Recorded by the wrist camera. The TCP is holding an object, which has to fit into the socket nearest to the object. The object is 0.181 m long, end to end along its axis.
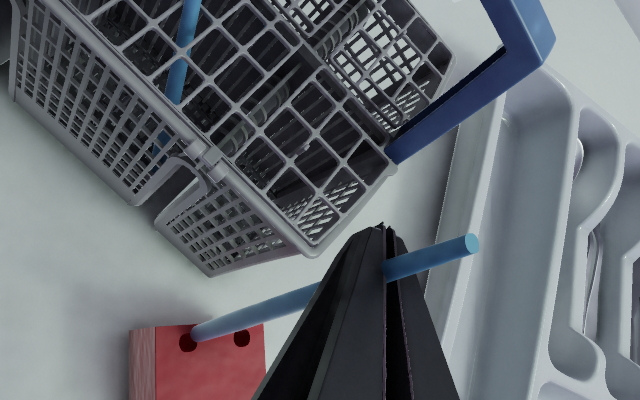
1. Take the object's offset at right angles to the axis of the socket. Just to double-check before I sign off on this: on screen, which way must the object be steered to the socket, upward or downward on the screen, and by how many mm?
Downward, 4 mm

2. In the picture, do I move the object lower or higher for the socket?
Move it lower in the picture.

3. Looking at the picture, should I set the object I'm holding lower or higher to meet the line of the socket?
lower

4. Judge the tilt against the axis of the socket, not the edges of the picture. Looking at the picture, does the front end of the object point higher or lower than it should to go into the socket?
lower

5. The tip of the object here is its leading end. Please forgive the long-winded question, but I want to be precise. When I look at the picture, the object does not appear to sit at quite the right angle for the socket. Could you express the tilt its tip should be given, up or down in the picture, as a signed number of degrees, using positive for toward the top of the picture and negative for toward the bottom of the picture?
+3°

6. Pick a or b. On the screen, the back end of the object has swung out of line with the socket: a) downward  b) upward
b

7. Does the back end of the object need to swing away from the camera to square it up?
Yes

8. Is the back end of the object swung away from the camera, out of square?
No

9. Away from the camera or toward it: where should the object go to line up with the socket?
Toward it

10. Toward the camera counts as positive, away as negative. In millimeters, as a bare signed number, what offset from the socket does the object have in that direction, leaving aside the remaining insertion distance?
-3

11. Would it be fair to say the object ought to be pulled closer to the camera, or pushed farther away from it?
pulled
